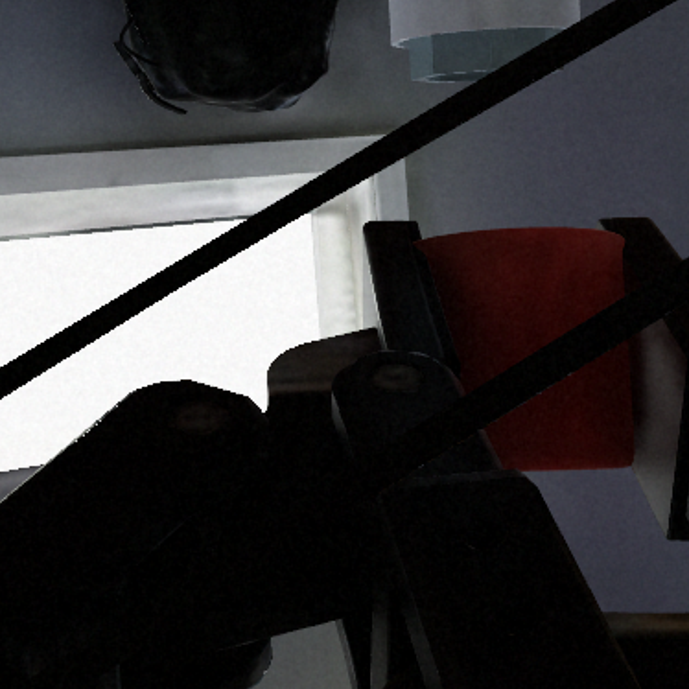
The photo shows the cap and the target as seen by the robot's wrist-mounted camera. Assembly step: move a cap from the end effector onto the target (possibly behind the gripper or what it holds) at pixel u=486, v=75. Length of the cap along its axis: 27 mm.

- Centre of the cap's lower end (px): (512,244)
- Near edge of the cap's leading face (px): (511,227)
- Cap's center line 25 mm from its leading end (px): (524,456)
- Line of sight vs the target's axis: 85.8 degrees
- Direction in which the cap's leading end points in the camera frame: [-0.02, -0.98, 0.20]
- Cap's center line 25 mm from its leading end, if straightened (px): (522,451)
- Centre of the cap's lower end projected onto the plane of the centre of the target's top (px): (503,70)

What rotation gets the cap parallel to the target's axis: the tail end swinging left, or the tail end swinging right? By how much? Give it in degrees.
Left, 0.4 degrees

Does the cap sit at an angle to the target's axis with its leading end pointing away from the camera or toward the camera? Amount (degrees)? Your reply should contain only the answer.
Away, 11.2 degrees

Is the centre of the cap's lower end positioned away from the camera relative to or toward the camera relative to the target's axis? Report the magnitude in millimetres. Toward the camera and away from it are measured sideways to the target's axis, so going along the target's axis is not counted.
Unclear from this view: probably between 11.0 mm toward and 3.0 mm away. A closer look or another angle would help.
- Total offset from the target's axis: 6.5 mm
